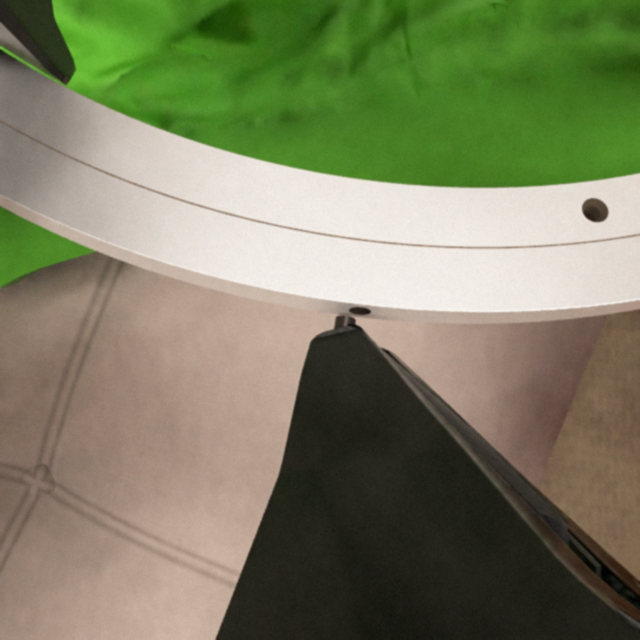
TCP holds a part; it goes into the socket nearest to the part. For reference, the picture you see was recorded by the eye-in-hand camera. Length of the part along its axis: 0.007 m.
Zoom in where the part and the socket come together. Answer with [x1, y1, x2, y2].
[300, 240, 400, 340]
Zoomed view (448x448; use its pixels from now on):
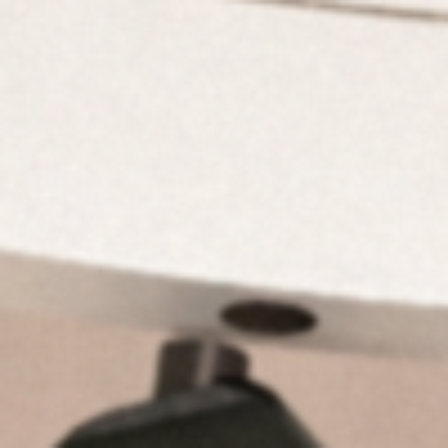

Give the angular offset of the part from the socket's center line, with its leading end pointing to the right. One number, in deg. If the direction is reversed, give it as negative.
+2

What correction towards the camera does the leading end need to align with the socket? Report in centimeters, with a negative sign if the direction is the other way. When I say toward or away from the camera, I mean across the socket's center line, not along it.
+0.2

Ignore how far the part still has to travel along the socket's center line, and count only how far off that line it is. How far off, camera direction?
2 mm too far from the camera.

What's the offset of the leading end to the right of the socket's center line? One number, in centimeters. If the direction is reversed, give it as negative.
-0.3

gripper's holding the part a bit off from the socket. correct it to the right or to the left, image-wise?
to the right
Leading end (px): x=204, y=354
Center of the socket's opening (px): x=268, y=318
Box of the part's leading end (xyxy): [158, 337, 250, 369]
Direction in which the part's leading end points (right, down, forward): [0.13, -0.94, 0.32]
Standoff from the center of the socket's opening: 0.1 cm
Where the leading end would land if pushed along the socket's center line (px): x=206, y=328
